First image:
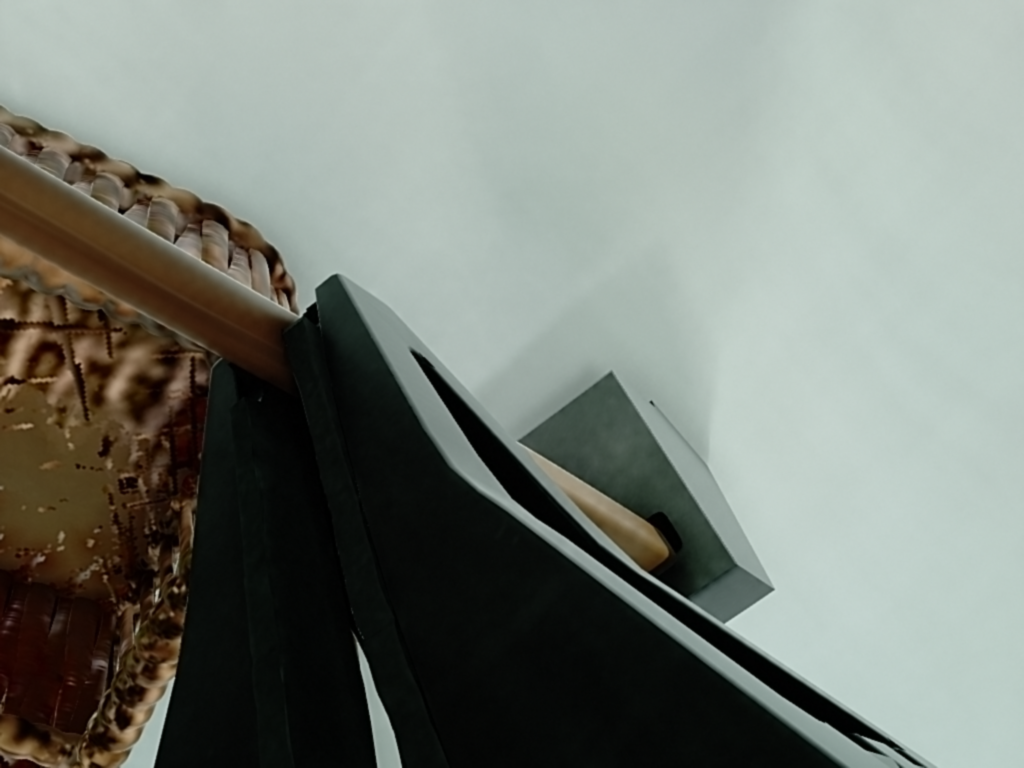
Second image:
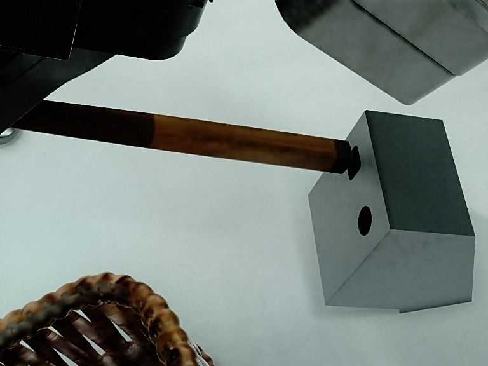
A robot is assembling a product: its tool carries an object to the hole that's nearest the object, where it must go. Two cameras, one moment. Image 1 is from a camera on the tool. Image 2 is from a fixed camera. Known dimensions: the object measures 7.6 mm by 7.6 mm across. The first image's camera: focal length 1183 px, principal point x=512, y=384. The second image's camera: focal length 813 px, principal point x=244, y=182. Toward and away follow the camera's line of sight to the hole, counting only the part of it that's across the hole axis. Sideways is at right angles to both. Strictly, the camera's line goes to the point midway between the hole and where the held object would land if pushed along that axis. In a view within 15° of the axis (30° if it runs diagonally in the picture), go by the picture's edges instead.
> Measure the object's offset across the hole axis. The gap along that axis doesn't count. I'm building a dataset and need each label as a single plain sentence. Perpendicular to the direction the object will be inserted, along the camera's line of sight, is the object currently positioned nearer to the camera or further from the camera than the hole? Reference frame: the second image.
It is positioned nearer to the camera.

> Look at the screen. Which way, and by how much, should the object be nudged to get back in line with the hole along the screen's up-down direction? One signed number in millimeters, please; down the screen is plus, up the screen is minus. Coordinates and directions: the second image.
+1 mm

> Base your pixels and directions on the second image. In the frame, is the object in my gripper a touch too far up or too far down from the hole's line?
up
